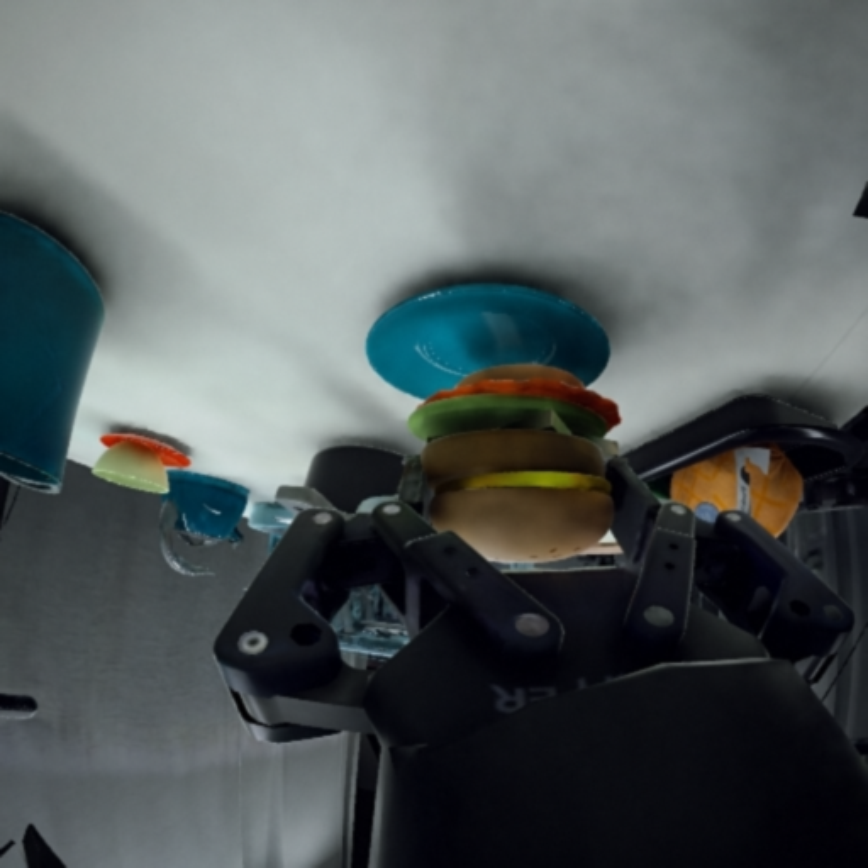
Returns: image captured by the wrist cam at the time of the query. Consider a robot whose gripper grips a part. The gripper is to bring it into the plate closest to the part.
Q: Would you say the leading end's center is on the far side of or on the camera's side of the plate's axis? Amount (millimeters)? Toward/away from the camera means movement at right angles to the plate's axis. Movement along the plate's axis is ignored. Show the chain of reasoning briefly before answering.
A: Leading end at [519, 387], plate at [486, 363]
Gap along the axis ≈ 11.5 mm
Pushed straight in, it lands at [518, 362]
Its miss has a component of 1.6 px towards the camera
Scale that way ≈ 1.18 px/mm
Offset = 1.6 / 1.18 = 1.4 mm
Answer: Camera's side, 1.4 mm
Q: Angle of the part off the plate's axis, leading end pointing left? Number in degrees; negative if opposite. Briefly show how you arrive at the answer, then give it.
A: Leading end at [519, 387]
50 mm back along its center line: [520, 516]
If it were straight, that would be at [519, 515]
The difference has a component of 2.0 px right
At about 2.75 px/mm, that's 2.0 / 2.75 = 0.7 mm
Its back end leans asin(0.7 / 50) = 1° that way, so its leading end points left
Answer: 1
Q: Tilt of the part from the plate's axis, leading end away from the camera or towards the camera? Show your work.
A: If it were straight, the part would be seen about 64° from end-on
It's seen about 69° from end-on
Its back end leans 69 - 64 = 5° away from the camera, so its leading end points towards the camera
Answer: Towards
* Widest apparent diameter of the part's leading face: 126 px
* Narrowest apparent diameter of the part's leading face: 46 px
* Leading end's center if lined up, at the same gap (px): [486, 388]
